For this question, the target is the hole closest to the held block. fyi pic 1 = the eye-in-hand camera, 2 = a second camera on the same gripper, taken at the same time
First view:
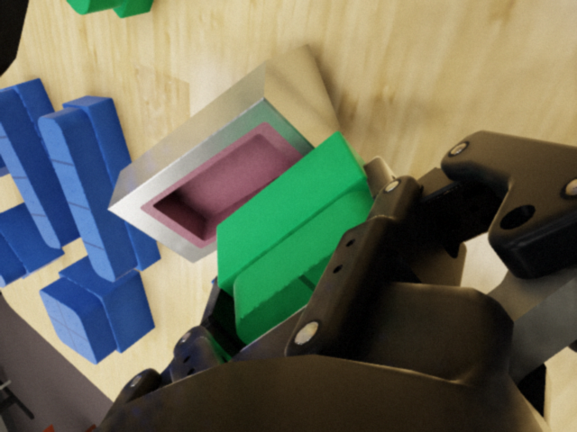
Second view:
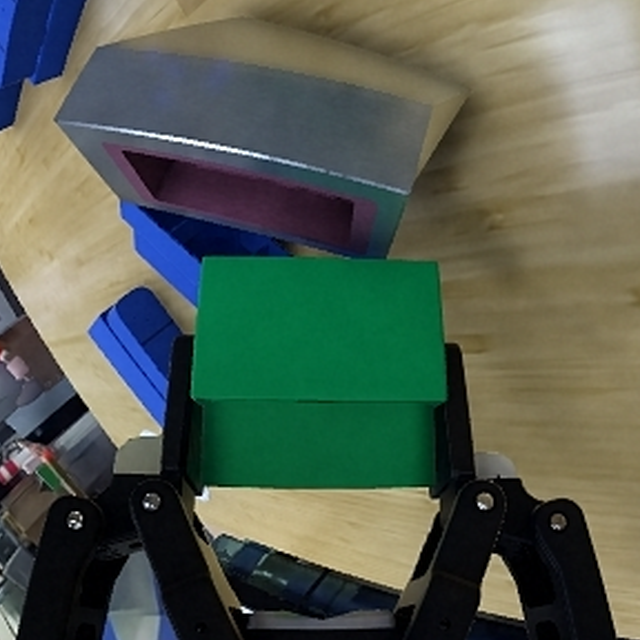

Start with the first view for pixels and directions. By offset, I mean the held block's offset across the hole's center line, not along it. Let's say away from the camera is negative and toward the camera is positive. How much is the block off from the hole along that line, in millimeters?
+7.6 mm
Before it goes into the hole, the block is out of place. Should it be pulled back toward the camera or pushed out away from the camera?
Pushed out
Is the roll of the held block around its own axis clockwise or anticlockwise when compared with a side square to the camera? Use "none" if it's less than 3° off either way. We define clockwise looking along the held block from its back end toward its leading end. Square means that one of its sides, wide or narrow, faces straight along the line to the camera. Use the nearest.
anticlockwise
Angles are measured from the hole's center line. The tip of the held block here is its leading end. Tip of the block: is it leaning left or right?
Left.
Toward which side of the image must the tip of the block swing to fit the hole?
Right
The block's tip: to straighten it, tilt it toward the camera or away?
Toward, by 16.0°.
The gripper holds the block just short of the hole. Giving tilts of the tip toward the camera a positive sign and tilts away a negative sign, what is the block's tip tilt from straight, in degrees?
-16.0°
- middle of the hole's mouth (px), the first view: (228, 193)
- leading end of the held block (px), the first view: (298, 205)
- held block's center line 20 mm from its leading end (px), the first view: (306, 232)
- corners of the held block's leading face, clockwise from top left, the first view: (215, 227), (338, 129), (382, 183), (264, 270)
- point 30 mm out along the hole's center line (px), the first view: (222, 247)
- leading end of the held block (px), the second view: (319, 280)
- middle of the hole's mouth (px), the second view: (239, 198)
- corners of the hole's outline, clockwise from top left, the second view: (120, 149), (354, 201), (348, 247), (155, 200)
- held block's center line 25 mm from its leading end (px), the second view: (318, 365)
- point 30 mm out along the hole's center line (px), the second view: (202, 300)
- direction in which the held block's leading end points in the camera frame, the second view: [-0.01, -0.96, 0.27]
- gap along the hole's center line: 12.7 mm
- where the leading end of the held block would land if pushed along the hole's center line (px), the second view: (331, 241)
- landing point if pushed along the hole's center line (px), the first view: (298, 183)
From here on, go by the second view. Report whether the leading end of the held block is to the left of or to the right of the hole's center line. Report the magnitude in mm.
28.9 mm right
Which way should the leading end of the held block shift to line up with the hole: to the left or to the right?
left
